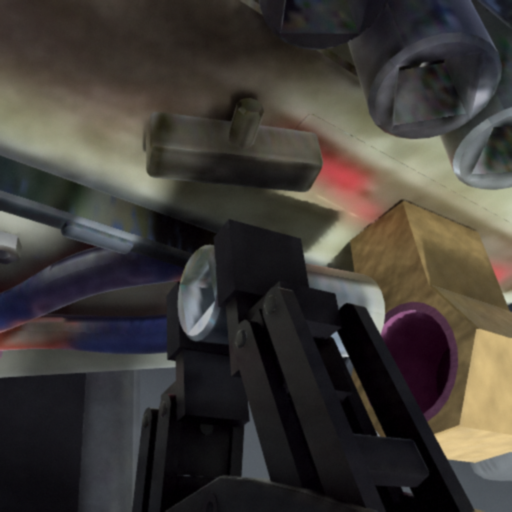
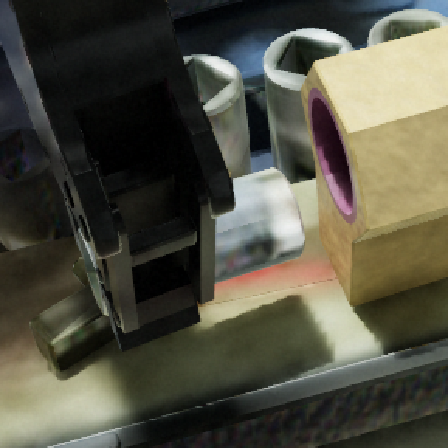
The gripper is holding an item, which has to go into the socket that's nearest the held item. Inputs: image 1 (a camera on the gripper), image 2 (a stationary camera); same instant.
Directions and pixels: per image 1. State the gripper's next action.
Swing the item's back end 5.3 degrees toward the top of the picture, pivoting on its leading end. Move the item 8.5 mm toward the bottom of the picture and 8.4 mm toward the viewer. Then slide it straight in.
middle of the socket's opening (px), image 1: (406, 363)
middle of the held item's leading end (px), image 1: (358, 315)
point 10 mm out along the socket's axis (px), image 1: (377, 356)
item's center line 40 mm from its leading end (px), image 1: (217, 294)
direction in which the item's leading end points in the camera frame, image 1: [0.85, 0.16, 0.51]
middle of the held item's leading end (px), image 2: (288, 211)
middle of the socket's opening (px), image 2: (331, 156)
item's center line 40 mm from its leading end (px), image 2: (114, 263)
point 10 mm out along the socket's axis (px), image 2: (288, 168)
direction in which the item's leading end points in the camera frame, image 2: [0.92, -0.26, 0.30]
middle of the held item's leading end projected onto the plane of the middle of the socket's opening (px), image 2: (336, 197)
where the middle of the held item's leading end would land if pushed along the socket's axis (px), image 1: (390, 324)
